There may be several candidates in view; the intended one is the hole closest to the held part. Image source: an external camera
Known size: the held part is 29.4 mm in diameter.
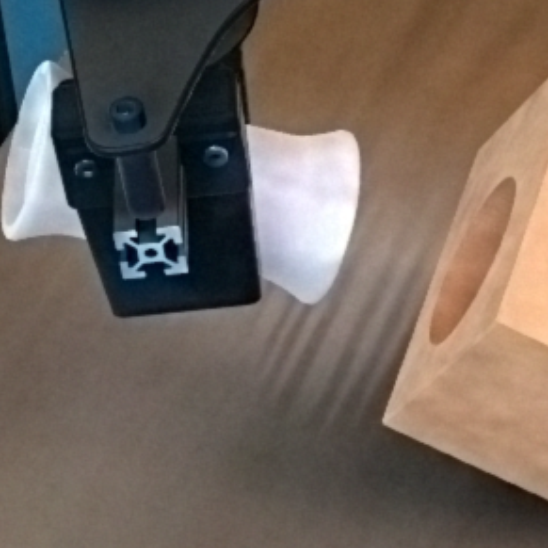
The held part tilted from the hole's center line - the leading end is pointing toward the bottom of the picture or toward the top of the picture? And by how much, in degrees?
12° up

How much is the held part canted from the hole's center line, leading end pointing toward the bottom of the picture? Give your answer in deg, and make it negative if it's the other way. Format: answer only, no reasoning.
-12

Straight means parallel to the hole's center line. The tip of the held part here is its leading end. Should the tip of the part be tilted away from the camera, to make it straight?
No

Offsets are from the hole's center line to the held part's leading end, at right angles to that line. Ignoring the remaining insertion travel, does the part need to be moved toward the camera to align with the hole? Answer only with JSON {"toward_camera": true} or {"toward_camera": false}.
{"toward_camera": true}

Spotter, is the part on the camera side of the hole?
No

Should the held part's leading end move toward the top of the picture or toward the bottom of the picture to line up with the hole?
Up
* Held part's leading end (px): (330, 218)
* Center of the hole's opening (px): (472, 260)
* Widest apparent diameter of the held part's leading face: 177 px
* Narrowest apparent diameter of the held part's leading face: 47 px
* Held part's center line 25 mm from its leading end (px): (186, 185)
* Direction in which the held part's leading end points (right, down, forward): [0.93, 0.20, 0.32]
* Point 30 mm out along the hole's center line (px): (305, 182)
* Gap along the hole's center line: 21 mm
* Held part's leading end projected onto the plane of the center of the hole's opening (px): (441, 270)
